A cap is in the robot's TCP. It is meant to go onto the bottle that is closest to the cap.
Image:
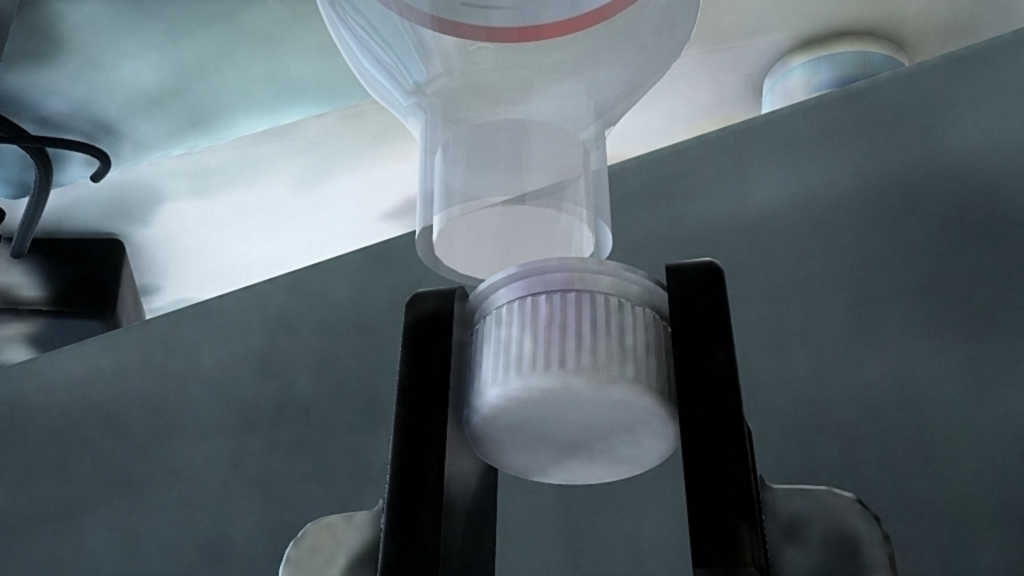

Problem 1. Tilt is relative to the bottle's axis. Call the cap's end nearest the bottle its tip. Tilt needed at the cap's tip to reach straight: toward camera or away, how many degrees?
Toward, 11°
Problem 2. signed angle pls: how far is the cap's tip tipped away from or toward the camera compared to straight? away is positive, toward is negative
+11°
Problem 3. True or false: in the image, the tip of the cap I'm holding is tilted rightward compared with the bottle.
True
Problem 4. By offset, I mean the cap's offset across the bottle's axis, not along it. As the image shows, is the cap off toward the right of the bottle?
Yes
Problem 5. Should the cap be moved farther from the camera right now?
Yes
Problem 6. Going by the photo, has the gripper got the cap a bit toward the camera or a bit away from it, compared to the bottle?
A bit toward the camera, 6 mm.
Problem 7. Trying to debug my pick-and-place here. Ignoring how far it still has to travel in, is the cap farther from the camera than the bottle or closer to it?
Closer
